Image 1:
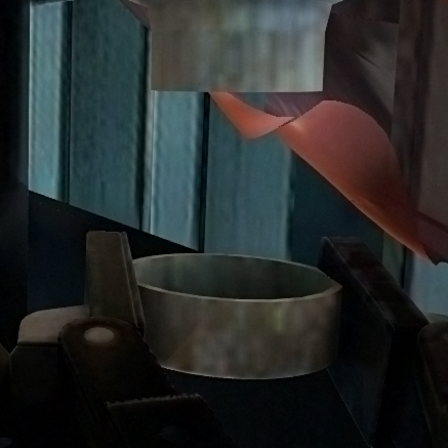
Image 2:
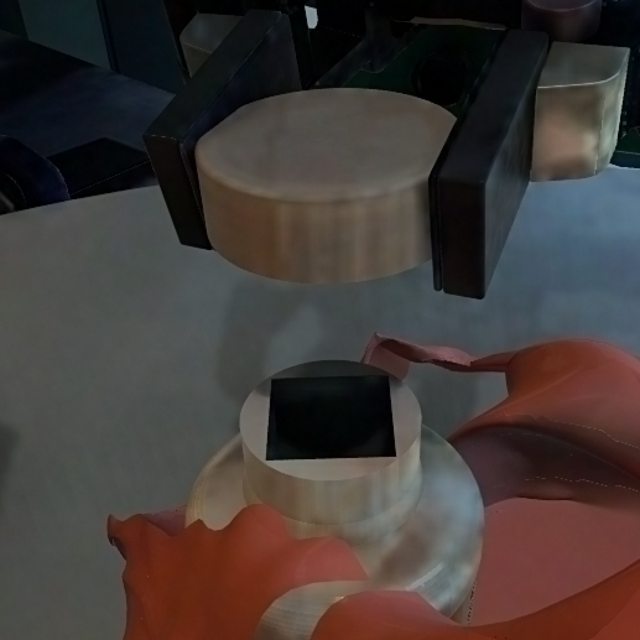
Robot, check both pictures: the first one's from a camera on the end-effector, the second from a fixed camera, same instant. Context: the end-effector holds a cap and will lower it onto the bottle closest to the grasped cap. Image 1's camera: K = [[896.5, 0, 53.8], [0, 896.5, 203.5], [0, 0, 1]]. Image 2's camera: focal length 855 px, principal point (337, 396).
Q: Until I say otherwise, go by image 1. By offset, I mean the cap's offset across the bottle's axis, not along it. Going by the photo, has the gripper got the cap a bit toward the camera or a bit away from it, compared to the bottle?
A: A bit toward the camera, 9.6 mm.
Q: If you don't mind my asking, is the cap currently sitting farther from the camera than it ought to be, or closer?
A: closer
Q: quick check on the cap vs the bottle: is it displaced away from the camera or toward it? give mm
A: toward the camera, 9.6 mm
